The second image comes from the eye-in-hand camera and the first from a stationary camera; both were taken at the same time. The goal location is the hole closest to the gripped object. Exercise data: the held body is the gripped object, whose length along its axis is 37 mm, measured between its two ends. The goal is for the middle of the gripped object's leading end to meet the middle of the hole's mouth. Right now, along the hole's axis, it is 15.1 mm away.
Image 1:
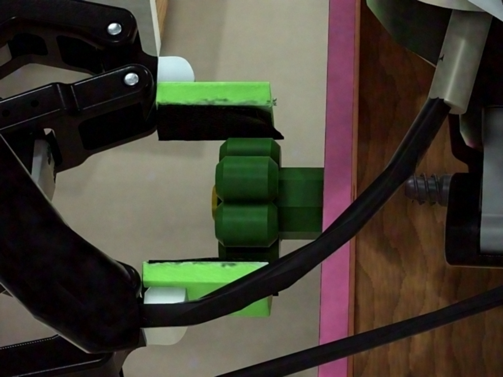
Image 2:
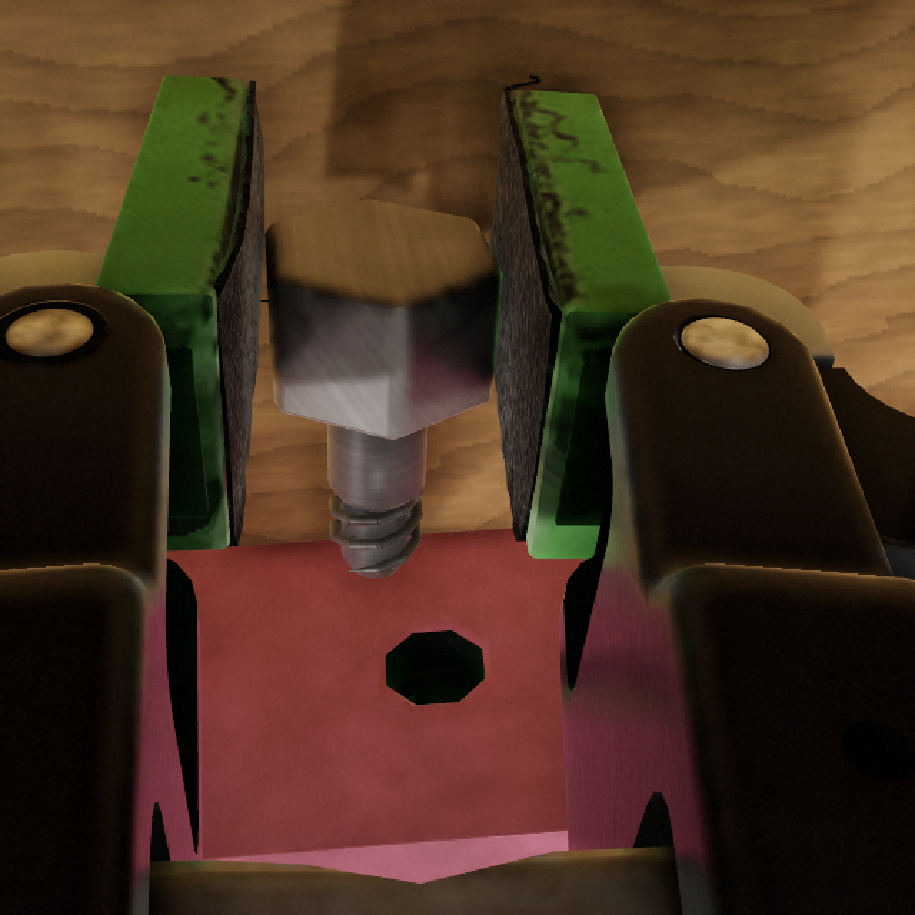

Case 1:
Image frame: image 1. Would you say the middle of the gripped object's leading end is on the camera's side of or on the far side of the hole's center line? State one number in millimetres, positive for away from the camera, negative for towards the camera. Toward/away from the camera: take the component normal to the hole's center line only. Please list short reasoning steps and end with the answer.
Image 1: leading end at [404, 187], hole at [353, 203]
Image 2: leading end at [374, 563], hole at [434, 661]
Let g be the gap along the axis, d the offset away from image 1's camera, and s the offset downward in image 1
s ≈ -4.9 mm
In image 1 it looks 15.1 mm out along the axis: 1.0 g + 0.03 d = 15.1
In image 2 it looks 10.7 mm out along the axis: 0.7 g + 0.62 d + 0.37 s = 10.7
Solving: g = 15.0 mm, d = 3.2 mm
Final answer: 3.2
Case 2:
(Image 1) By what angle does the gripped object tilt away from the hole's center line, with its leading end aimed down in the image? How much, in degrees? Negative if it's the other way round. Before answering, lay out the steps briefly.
Leading end at [404, 187]
10 mm back along its center line: [438, 190]
If it were straight, that would be at [438, 187]
The difference has a component of 2.5 px down in the image
At about 3.35 px/mm, that's 2.5 / 3.35 = 0.7 mm
Its rear end leans asin(0.7 / 10) = 4° that way, so its leading end points up in the image
Final answer: -4
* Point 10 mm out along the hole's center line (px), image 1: [387, 203]
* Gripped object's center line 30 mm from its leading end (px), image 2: [380, 314]
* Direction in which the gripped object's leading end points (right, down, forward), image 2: [-0.06, 0.82, 0.57]
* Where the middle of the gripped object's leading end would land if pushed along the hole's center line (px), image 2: [383, 662]
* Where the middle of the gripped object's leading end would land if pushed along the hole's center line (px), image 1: [354, 187]
